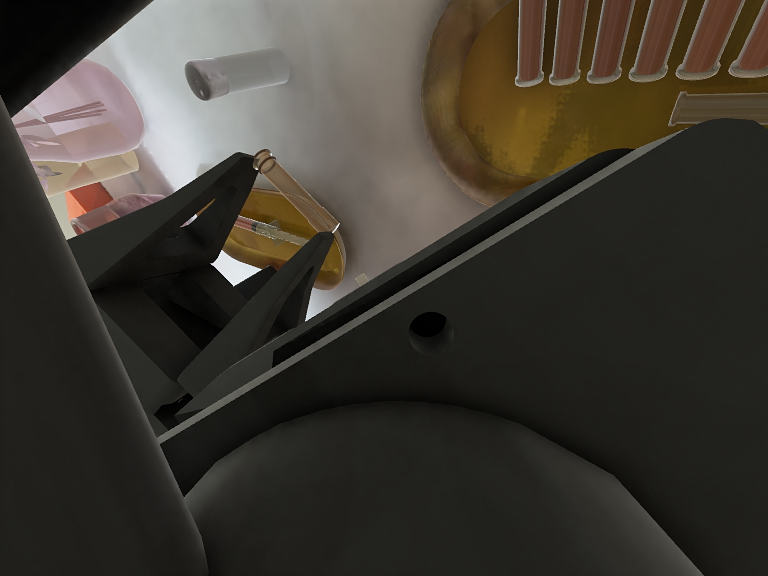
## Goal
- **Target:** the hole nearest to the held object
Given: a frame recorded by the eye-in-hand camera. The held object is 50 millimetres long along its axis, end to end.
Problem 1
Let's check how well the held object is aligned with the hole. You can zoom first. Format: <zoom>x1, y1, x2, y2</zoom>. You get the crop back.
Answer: <zoom>280, 190, 390, 300</zoom>
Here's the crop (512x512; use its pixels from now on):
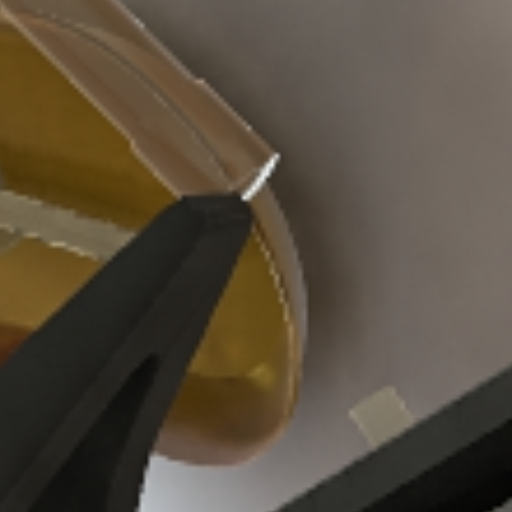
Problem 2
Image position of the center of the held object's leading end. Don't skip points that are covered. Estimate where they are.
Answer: [368, 395]
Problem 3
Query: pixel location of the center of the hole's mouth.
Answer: [239, 188]
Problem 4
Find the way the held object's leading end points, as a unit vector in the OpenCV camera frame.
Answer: [-0.52, -0.85, -0.09]
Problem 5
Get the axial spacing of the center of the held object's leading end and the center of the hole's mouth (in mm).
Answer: 22 mm
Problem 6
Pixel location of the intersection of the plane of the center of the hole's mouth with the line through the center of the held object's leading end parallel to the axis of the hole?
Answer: [177, 219]
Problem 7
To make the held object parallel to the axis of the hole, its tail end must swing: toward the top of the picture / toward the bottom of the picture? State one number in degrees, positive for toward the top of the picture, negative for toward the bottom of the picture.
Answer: 16
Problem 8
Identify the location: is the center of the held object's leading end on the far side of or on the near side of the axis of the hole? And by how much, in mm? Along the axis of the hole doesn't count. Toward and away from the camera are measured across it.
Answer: near side, 10 mm
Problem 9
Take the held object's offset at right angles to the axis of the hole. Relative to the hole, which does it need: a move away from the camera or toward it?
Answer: away
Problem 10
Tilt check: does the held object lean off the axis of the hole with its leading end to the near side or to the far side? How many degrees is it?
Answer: near side, 4°
